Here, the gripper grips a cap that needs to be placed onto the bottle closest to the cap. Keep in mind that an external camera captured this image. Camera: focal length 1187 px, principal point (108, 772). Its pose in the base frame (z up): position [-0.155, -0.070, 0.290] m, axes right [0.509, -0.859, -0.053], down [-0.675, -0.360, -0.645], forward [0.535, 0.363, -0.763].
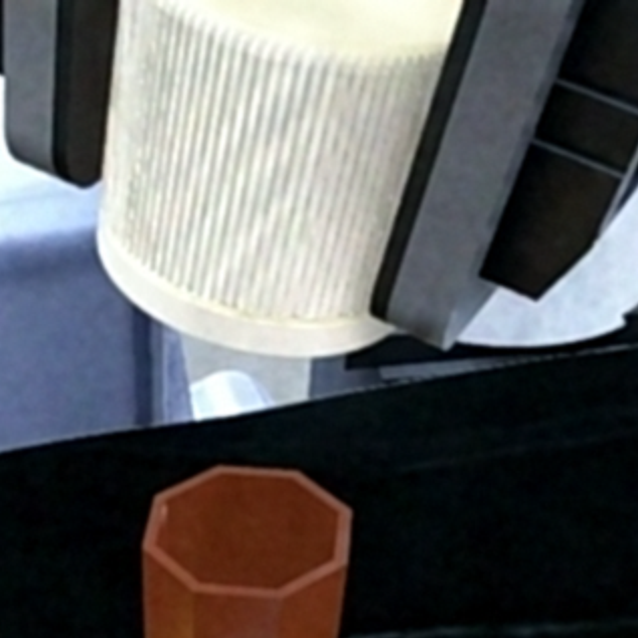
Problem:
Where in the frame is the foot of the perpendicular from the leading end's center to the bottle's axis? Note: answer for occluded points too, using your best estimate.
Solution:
(259, 260)
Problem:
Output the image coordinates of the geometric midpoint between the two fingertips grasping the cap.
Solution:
(283, 135)
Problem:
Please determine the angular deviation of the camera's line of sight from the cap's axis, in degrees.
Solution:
59 degrees
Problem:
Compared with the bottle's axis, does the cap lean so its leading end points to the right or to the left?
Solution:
Left
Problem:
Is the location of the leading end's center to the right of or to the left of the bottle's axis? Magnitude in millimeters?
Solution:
Left, 0.2 mm
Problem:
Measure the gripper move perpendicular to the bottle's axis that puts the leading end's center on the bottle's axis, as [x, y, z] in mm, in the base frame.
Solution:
[0.3, -0.1, 0.0]
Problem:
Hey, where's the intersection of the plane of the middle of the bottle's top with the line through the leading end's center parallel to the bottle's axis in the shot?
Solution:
(245, 528)
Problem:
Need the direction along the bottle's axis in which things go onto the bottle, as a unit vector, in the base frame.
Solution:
[0.00, 0.00, -1.00]
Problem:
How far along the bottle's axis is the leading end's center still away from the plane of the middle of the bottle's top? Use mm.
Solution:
31.1 mm
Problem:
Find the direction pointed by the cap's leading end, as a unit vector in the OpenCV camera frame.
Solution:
[-0.09, 0.57, 0.82]
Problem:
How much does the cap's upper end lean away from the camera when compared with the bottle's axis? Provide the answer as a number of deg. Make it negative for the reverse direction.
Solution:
-4
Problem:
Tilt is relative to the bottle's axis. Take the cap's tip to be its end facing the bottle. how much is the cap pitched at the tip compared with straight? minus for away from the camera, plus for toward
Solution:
-4°
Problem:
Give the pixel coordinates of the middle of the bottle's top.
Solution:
(247, 527)
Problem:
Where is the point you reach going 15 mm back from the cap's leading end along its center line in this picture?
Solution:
(293, 95)
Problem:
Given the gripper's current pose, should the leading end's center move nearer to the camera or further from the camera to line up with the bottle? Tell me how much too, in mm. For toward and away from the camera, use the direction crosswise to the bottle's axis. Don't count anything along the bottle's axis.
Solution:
Further, 0.2 mm
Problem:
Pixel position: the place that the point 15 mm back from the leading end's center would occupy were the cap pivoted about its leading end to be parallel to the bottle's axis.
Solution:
(265, 87)
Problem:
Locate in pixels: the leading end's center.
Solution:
(257, 261)
